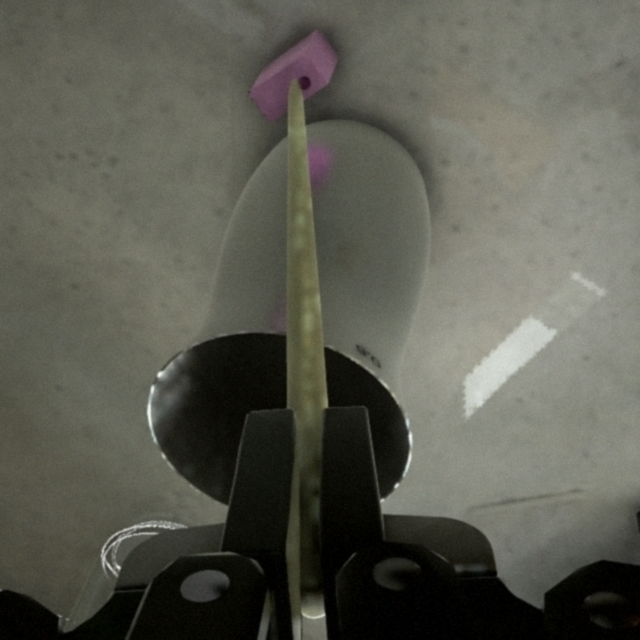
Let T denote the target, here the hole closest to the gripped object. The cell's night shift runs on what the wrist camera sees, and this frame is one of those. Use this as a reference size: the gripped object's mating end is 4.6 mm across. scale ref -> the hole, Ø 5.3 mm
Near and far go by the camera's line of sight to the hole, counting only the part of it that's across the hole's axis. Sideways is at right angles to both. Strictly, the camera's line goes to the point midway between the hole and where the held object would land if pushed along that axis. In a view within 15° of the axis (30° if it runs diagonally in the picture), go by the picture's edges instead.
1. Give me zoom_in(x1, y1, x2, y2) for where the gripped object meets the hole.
zoom_in(240, 50, 340, 150)
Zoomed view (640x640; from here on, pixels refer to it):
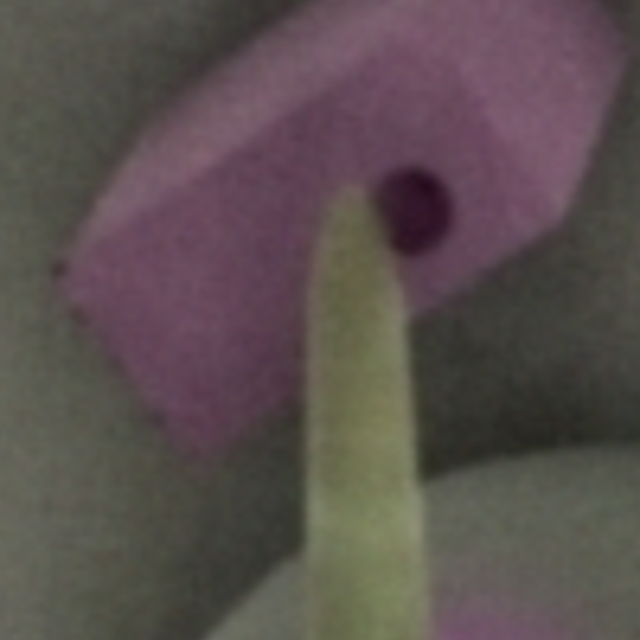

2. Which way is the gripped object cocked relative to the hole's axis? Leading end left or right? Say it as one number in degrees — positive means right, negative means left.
-9

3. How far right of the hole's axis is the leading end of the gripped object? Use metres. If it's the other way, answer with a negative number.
-0.003

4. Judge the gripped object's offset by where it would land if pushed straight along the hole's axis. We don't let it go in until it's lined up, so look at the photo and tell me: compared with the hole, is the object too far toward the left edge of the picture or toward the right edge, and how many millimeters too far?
Toward the left edge, 3 mm

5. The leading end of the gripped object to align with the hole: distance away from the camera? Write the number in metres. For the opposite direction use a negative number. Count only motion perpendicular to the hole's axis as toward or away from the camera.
+0.001

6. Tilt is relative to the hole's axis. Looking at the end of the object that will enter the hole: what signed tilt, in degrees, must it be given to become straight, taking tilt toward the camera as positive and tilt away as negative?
6°

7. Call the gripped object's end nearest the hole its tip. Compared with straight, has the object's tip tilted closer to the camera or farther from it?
Farther from the camera.

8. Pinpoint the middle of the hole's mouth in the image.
(410, 212)

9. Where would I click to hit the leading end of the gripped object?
(351, 205)

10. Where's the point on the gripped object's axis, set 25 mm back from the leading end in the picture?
(357, 345)

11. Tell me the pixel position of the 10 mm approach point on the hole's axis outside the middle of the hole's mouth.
(382, 268)

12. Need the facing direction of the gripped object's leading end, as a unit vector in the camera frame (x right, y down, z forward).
[-0.04, -0.57, 0.82]

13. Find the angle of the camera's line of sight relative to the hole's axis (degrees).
21

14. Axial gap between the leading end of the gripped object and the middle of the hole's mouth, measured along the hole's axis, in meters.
0.006 m

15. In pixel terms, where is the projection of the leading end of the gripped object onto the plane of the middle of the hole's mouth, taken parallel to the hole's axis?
(369, 171)
